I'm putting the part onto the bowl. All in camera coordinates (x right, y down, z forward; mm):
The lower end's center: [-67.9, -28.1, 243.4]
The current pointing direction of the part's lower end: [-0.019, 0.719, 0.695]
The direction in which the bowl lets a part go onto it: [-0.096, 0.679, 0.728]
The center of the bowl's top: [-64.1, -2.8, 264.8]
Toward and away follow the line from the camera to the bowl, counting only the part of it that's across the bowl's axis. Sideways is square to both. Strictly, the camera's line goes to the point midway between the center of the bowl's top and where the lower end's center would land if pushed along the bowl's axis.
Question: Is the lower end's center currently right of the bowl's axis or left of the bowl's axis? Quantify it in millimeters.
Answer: left, 5.7 mm
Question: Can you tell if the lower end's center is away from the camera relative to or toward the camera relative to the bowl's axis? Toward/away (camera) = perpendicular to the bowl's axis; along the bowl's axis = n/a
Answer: away
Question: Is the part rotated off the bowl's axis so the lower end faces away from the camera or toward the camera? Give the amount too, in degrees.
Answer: toward, 4°
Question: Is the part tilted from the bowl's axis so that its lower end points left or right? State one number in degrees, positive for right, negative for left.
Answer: 3
